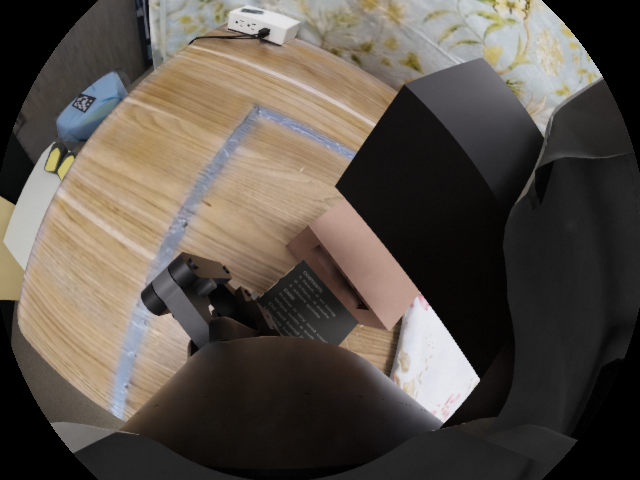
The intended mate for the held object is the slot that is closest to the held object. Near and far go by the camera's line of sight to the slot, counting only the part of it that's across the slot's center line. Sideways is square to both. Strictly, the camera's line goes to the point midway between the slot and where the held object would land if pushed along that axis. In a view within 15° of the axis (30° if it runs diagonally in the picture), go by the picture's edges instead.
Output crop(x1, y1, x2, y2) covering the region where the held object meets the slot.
crop(260, 220, 430, 390)
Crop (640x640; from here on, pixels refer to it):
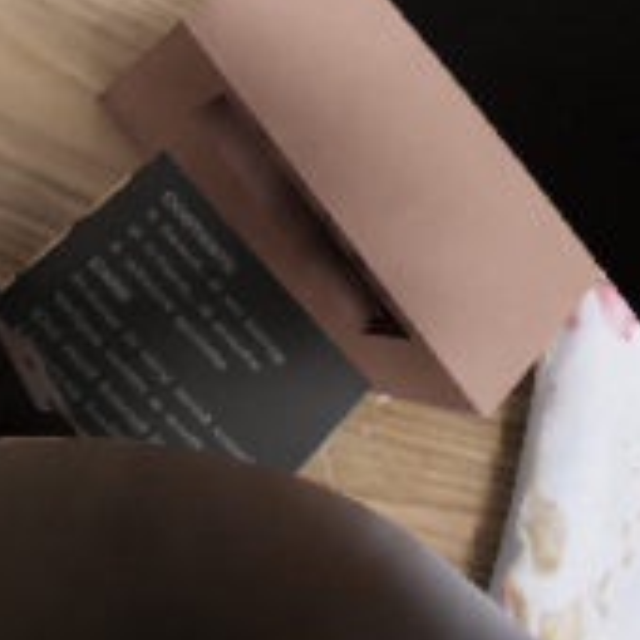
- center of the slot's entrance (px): [298, 224]
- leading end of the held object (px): [252, 276]
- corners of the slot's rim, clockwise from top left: [188, 112], [223, 92], [412, 339], [360, 333]
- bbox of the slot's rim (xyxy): [188, 92, 412, 339]
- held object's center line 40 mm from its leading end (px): [125, 402]
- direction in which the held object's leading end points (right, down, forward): [0.67, -0.58, 0.46]
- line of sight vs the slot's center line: 69 degrees
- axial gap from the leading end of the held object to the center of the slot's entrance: 17.1 mm
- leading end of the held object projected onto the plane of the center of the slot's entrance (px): [305, 228]
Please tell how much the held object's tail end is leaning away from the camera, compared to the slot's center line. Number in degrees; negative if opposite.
-3
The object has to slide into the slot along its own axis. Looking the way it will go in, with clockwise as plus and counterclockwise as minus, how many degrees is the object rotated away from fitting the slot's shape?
-3°
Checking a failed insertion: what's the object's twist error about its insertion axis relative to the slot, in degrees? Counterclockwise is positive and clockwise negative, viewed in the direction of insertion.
3°
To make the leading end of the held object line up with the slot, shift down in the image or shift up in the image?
up
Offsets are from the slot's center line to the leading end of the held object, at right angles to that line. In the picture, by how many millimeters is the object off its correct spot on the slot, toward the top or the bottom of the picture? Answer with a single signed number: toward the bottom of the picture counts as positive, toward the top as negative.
+1.6 mm
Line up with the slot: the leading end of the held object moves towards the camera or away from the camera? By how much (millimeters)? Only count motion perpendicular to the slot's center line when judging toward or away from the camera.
Hard to tell from this view: probably between 8.0 mm towards and 3.0 mm away. A closer look or another angle would help.
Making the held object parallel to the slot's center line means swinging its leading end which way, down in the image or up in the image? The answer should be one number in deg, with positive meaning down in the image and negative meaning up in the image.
3
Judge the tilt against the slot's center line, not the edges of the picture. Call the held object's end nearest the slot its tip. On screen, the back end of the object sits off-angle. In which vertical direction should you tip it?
Up
